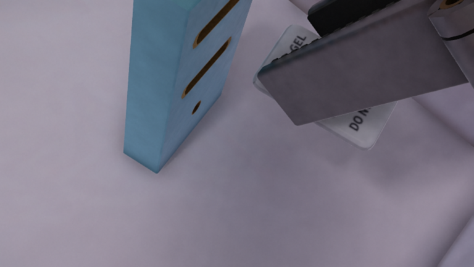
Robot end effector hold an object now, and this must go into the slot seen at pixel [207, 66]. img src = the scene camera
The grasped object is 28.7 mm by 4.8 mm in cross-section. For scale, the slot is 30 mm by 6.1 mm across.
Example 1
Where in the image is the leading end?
[269, 51]
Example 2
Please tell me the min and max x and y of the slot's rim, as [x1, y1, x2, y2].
[184, 40, 228, 94]
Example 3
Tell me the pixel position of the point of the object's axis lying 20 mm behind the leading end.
[321, 81]
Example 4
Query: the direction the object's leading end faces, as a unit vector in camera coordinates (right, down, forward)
[-0.85, -0.52, 0.11]
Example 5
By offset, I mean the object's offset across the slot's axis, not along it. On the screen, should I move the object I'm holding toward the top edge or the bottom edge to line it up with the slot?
bottom
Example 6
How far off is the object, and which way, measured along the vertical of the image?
16 mm toward the top
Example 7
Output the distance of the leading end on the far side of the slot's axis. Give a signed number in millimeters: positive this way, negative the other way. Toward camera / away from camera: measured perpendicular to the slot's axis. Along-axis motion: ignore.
-8
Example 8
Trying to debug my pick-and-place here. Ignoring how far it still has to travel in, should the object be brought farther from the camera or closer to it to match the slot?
Farther
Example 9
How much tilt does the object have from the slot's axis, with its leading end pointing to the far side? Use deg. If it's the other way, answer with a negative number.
0
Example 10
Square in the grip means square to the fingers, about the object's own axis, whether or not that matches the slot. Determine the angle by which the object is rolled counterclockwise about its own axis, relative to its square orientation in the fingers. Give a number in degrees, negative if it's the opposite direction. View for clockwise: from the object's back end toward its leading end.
17
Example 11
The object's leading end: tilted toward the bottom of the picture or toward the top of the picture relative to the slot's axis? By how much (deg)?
1° down
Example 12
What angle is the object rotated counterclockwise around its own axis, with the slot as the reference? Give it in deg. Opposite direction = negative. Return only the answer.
16
